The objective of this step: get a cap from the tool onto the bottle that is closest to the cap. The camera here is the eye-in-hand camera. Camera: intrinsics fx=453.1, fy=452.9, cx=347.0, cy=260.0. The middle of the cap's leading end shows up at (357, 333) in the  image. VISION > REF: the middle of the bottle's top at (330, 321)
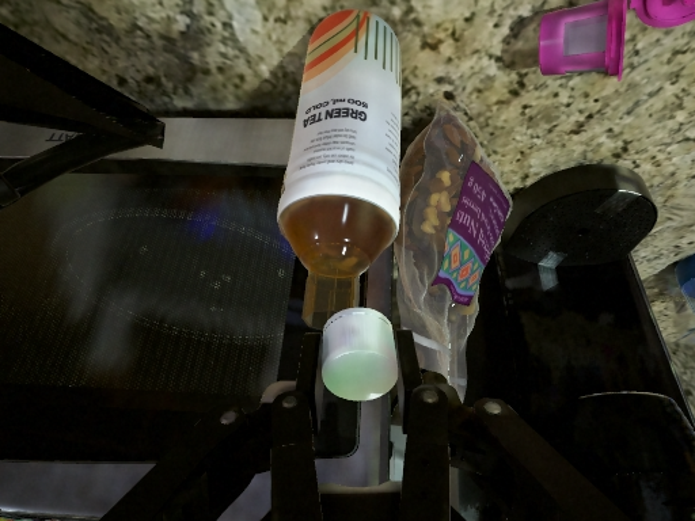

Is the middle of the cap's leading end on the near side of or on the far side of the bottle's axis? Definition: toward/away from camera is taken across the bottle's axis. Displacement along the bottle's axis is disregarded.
near side
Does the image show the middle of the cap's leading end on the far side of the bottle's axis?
no
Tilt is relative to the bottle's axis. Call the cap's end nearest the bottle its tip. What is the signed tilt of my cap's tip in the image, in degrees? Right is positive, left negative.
-2°
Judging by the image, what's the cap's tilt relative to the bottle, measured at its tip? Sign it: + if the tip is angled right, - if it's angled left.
-2°
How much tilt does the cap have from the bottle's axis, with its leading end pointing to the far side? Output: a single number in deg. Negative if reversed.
22
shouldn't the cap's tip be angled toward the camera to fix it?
yes
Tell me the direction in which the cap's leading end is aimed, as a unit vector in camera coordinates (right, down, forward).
[0.01, -0.60, 0.80]
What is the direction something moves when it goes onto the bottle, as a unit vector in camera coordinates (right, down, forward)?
[0.06, -0.85, 0.52]
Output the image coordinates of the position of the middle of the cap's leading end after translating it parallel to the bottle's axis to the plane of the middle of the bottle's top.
(358, 314)
